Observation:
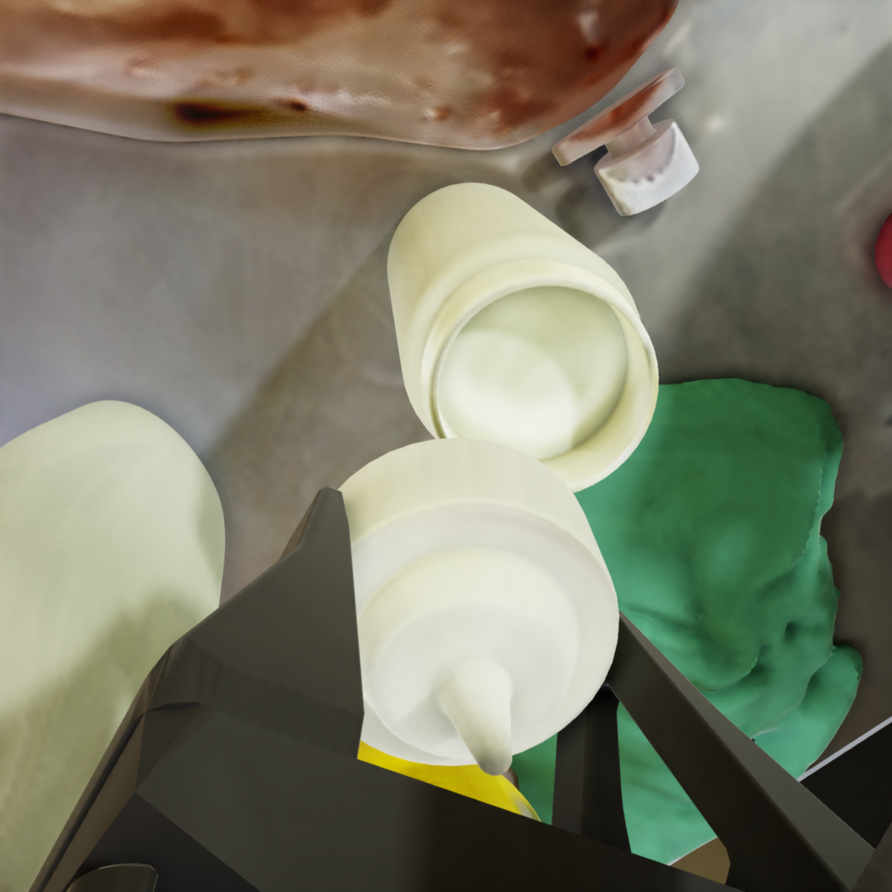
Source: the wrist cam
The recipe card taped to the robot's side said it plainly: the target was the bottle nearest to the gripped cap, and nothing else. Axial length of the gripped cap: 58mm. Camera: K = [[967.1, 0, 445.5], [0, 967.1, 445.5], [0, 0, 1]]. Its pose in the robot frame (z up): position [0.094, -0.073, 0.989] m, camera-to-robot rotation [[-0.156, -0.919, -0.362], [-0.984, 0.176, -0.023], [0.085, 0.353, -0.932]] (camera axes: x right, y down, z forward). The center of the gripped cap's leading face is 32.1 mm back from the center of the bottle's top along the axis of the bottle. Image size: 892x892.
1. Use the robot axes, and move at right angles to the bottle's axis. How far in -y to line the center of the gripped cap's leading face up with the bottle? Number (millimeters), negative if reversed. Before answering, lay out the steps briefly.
Move right ≈ 29.6 mm, along [0.18, -0.98, 0.00]
Move away from the camera ≈ -14.9 mm, along [-0.98, -0.18, 0.00]
y: 29.6 × -0.98 + -14.9 × -0.18 = -26.3 mm
Answer: 26.3
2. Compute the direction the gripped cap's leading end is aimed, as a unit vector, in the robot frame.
[0.06, 0.00, -1.00]
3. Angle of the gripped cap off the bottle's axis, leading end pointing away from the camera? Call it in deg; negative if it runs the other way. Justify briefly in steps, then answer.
If it were straight, the gripped cap would be seen about 28° from end-on
It's seen about 32° from end-on
Its back end leans 32 - 28 = 4° away from the camera, so its leading end points towards the camera
Answer: -4
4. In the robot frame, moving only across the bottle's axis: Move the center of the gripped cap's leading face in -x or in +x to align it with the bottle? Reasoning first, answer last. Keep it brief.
Move right ≈ 29.6 mm, along [0.18, -0.98, 0.00]
Move away from the camera ≈ -14.9 mm, along [-0.98, -0.18, 0.00]
x: 29.6 × 0.18 + -14.9 × -0.98 = 19.9 mm
Answer: +x
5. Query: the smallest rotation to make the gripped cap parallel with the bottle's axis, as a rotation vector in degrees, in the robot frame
[0, 3, 0]
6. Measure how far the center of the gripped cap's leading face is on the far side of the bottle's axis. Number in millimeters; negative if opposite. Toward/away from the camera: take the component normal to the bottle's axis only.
14.9
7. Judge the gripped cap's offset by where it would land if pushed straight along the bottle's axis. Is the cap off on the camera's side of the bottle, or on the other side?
the other side
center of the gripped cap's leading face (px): (450, 569)
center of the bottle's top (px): (544, 392)
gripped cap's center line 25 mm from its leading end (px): (465, 648)
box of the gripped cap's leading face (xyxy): [306, 437, 592, 685]
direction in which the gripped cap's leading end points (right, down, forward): [-0.09, -0.41, 0.91]
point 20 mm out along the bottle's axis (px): (563, 424)
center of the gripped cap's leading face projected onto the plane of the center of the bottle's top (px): (437, 499)
